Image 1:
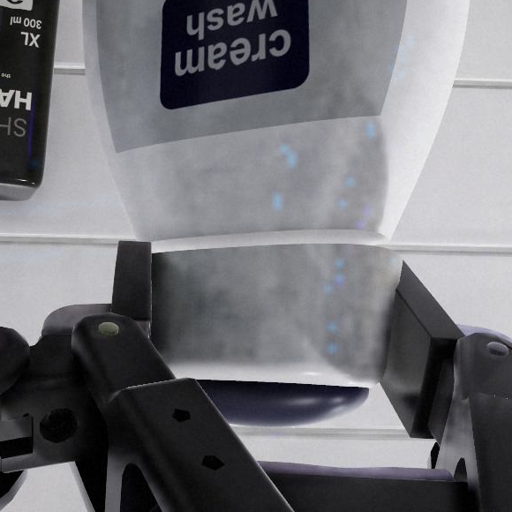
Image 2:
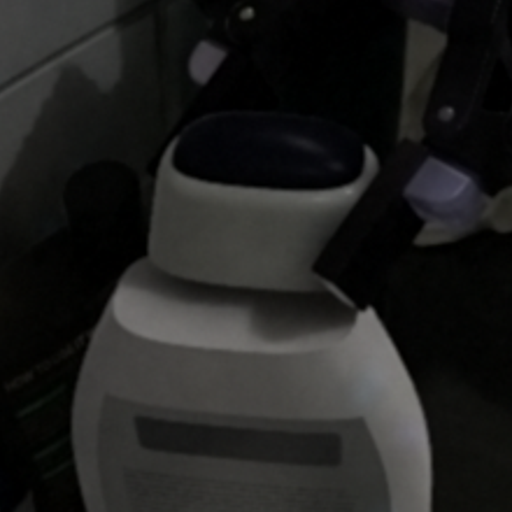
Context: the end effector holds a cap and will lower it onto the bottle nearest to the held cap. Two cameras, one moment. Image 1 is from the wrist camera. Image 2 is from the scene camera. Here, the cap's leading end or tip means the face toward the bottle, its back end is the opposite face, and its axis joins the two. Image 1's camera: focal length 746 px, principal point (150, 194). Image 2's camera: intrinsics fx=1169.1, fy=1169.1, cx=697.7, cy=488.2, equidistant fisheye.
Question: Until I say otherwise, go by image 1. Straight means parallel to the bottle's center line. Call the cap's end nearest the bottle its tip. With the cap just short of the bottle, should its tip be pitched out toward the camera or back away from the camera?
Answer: Out toward the camera
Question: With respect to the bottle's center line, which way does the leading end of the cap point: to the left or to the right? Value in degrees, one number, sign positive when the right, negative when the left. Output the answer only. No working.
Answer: +1.3
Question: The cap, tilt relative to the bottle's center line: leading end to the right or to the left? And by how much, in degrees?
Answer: right, 1.3°
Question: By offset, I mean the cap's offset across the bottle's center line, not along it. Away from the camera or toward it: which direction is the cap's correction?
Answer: Away from the camera.
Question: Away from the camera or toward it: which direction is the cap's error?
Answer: Toward the camera.
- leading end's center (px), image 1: (259, 260)
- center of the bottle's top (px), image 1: (258, 244)
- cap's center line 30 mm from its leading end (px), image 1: (257, 403)
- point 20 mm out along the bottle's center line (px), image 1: (259, 328)
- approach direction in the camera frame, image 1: [0.02, -0.98, 0.21]
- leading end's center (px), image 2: (269, 243)
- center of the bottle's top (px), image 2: (235, 298)
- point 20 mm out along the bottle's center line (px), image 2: (231, 236)
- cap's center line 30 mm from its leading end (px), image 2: (268, 142)
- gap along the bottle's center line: 6 mm
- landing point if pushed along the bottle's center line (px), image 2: (269, 261)
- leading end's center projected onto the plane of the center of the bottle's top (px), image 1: (259, 234)
